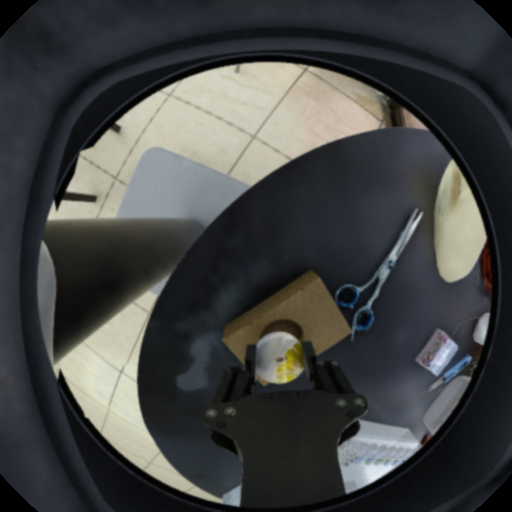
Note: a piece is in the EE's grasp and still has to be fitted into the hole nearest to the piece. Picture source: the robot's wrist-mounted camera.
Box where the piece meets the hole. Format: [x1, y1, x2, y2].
[250, 290, 350, 390]
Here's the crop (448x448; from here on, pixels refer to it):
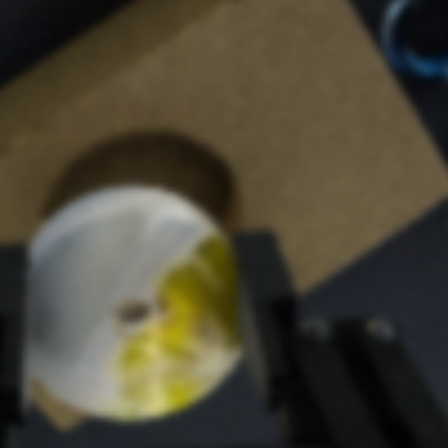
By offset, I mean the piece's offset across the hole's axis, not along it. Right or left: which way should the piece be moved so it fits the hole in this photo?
right
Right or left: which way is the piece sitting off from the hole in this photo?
left
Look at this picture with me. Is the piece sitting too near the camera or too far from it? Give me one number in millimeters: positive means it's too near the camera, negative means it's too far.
-2.2 mm
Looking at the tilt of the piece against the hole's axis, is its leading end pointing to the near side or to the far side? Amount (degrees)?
Far side, 15 degrees
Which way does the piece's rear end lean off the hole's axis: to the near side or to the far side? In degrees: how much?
Near side, 15 degrees
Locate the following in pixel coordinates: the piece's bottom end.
(128, 287)
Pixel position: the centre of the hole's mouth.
(143, 221)
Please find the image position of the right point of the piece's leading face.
(233, 260)
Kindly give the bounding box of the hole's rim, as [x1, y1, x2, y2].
[41, 130, 243, 302]
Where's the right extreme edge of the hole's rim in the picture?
(242, 195)
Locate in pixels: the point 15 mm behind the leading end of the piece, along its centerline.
(133, 314)
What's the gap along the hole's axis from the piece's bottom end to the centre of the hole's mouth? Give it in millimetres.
19.5 mm
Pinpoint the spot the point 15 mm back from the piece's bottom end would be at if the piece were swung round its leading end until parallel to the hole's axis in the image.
(138, 332)
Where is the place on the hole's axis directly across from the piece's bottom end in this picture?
(157, 270)
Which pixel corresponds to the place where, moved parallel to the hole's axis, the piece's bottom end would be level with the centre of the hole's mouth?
(117, 236)
